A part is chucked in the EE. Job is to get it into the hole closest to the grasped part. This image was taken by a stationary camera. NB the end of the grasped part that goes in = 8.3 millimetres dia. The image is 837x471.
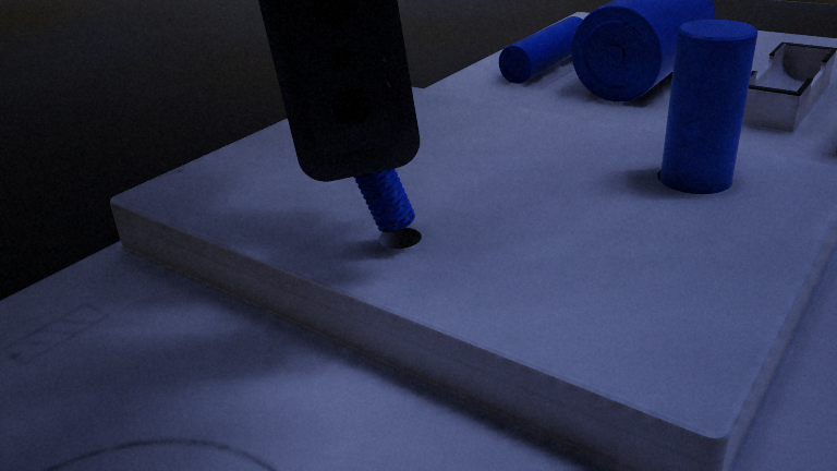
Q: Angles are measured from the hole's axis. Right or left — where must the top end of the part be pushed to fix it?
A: It must be pushed to the right.
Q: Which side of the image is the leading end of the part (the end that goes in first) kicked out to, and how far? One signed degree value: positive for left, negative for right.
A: -18°
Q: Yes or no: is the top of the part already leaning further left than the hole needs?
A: yes
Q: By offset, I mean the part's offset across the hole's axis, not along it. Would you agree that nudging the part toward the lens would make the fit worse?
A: Yes
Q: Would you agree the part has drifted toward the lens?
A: Yes
